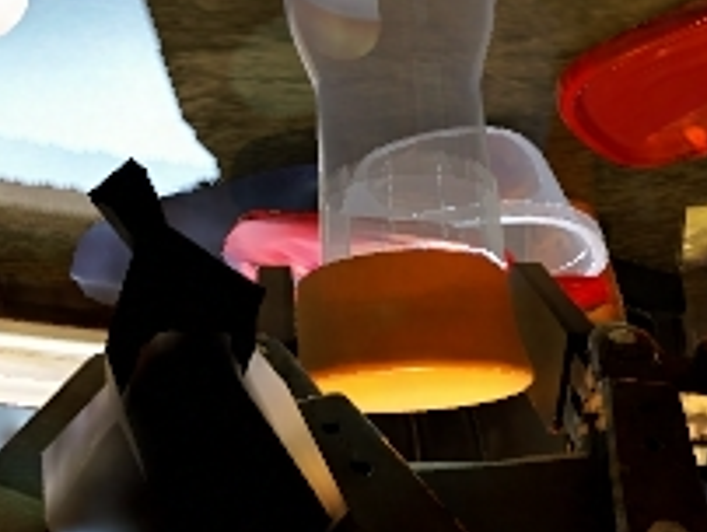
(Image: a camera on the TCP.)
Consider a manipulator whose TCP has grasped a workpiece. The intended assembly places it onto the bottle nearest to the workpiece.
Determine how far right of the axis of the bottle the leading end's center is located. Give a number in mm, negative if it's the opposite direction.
-2.6

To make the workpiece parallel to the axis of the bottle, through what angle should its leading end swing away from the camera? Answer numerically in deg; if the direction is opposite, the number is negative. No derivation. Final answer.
0

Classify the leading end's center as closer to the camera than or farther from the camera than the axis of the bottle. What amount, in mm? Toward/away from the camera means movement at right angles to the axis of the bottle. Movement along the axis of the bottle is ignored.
Unclear from this view: somewhere between 11.0 mm closer and 1.0 mm closer. I'd look again from closer, or from another side.
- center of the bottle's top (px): [413, 275]
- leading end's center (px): [401, 285]
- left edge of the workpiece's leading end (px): [296, 291]
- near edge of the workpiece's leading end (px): [398, 249]
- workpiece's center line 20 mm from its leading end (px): [406, 377]
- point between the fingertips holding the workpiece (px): [397, 300]
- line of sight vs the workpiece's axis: 73 degrees
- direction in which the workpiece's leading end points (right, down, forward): [0.00, -0.90, 0.43]
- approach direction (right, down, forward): [0.01, -0.90, 0.43]
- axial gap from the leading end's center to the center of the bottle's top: 2.9 mm
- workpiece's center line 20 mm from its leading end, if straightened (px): [405, 377]
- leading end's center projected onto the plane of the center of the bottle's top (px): [401, 272]
